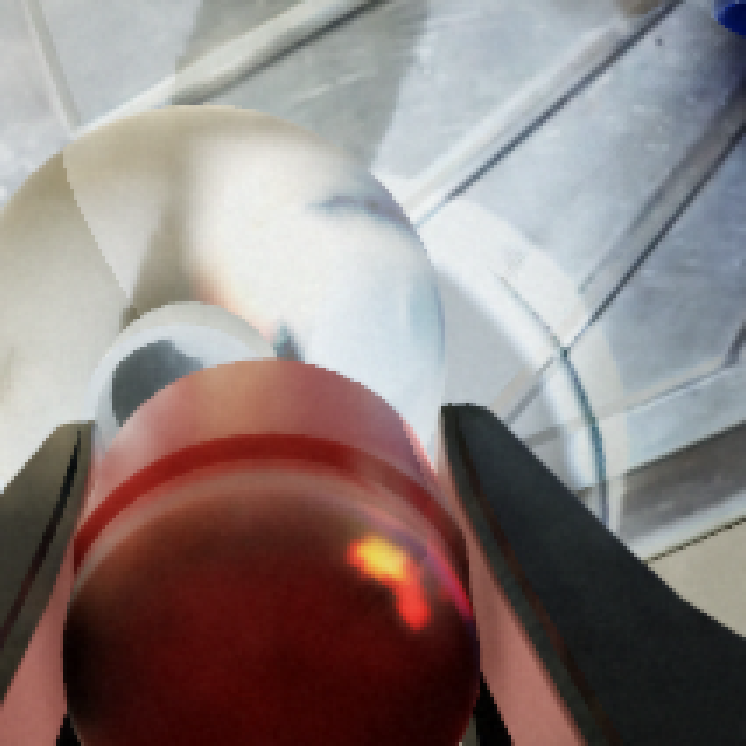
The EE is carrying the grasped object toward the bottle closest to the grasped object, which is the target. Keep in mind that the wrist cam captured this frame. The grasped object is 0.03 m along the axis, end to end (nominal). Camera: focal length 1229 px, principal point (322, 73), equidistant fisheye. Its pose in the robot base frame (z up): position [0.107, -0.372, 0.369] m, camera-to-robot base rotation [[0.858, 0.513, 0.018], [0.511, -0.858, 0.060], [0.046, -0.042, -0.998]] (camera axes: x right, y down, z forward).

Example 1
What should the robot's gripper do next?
Tilt the grasped object's back end 3 degrees up in the image, pivoting on its leading end. Move the grasped object 0.0090 m left. Then guide it straight on.

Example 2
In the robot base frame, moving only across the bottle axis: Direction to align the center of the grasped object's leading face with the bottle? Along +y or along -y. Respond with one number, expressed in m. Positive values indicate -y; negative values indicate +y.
0.0050

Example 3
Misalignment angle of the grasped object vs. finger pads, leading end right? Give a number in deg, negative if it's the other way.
0

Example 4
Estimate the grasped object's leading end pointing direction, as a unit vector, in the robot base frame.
[-0.03, 0.04, -1.00]

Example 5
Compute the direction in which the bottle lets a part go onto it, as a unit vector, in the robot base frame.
[0.00, 0.00, -1.00]

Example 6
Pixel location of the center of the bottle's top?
(183, 424)

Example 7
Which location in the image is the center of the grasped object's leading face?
(267, 518)

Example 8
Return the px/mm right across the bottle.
9.2

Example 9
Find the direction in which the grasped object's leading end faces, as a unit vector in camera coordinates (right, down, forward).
[-0.05, -0.01, 1.00]

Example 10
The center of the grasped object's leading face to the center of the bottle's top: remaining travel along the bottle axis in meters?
Can't tell exactly when looking along the axis: roughly 0.0220 to 0.0370 m. A side view would help.

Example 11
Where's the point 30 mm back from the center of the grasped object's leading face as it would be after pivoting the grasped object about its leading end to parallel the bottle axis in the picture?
(268, 674)

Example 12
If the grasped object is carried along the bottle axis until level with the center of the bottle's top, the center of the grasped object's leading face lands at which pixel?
(266, 419)
